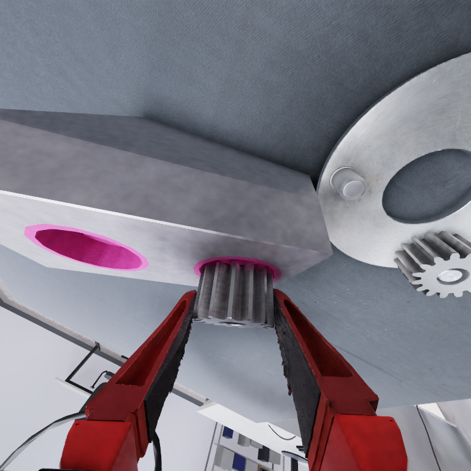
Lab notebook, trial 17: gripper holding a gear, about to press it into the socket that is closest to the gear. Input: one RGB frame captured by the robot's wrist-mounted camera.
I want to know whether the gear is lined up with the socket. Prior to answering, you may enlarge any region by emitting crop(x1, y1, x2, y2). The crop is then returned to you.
crop(150, 220, 300, 370)
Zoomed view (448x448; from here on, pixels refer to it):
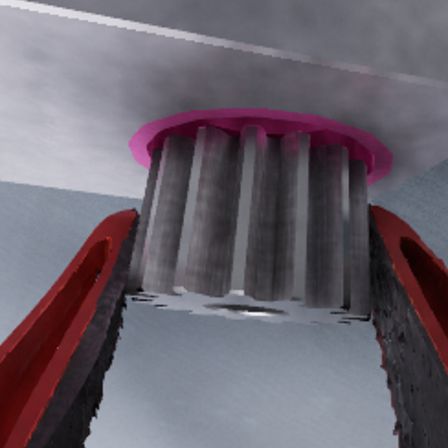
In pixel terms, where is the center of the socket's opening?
x=259, y=163
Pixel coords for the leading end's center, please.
x=259, y=167
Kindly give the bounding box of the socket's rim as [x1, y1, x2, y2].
[147, 117, 374, 195]
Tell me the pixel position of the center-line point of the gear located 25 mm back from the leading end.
x=247, y=306
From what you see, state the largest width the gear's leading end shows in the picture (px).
213 px
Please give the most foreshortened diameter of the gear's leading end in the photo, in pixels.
73 px
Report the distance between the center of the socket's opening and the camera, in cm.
10.5 cm
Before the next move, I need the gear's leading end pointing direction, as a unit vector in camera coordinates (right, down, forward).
[0.08, -0.84, 0.54]
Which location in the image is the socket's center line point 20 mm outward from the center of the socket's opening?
x=253, y=270
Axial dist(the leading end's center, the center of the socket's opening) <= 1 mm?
yes
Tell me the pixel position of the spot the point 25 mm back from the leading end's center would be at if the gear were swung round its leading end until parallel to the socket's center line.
x=250, y=306
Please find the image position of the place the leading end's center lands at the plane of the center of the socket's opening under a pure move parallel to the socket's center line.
x=259, y=162
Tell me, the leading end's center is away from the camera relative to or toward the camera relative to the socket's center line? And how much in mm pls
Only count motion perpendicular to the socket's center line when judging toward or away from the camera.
toward, 0.2 mm
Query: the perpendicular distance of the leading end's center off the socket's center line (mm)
0.2 mm
